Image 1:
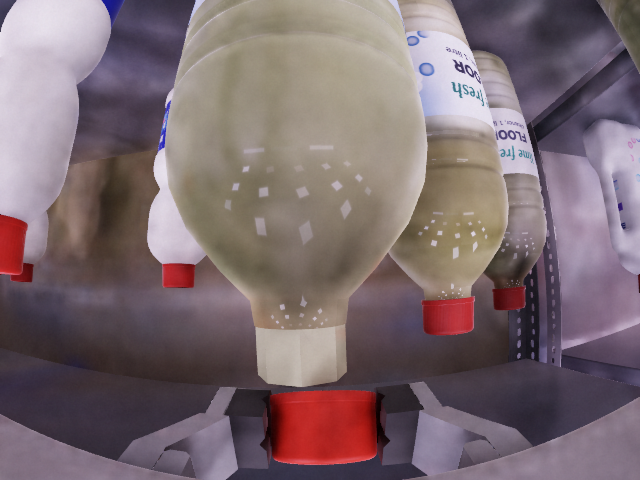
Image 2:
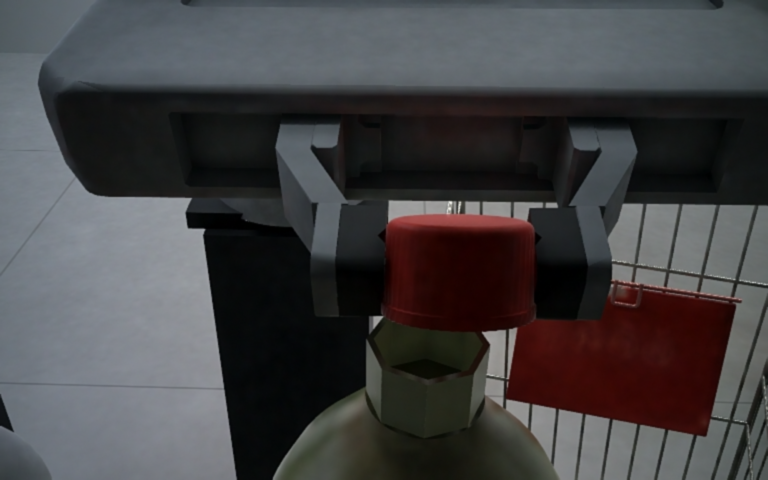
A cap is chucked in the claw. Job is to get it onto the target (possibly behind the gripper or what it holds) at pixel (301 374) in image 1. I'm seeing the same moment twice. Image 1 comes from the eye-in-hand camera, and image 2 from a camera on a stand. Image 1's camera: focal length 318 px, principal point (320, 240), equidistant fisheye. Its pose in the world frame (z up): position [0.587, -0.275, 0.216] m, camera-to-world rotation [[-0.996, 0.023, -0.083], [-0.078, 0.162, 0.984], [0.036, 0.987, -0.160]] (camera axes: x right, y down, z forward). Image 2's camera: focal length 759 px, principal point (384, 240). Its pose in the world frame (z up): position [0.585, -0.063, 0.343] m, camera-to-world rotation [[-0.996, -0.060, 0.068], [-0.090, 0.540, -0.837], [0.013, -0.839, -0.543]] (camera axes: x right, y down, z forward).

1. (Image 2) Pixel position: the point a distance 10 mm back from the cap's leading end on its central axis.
(458, 264)
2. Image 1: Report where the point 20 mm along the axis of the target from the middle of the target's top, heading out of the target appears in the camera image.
(304, 435)
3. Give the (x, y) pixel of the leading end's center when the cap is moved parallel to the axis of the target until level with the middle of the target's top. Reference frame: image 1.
(321, 373)
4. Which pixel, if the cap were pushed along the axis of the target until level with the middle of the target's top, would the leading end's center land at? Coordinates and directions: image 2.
(455, 341)
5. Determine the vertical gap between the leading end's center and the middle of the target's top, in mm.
7.3
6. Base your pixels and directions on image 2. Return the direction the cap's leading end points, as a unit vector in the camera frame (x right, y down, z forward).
[-0.01, 0.99, 0.13]
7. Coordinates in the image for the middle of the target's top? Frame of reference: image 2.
(427, 341)
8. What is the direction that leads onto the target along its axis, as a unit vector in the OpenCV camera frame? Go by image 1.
[-0.04, -0.99, 0.16]
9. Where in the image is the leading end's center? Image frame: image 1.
(322, 397)
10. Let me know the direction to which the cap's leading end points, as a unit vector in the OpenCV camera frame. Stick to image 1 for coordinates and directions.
[-0.03, -0.82, 0.57]
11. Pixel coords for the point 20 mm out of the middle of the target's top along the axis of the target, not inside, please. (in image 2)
(432, 261)
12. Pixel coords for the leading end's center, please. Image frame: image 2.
(457, 313)
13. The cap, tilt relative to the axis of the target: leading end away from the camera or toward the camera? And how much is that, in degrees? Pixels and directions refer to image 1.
26° away
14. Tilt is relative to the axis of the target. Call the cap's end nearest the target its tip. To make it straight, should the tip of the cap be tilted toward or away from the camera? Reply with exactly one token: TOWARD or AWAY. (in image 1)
TOWARD
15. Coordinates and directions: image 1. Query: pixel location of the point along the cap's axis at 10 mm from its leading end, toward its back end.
(323, 430)
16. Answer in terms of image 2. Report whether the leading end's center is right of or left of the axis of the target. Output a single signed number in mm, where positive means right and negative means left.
5.7
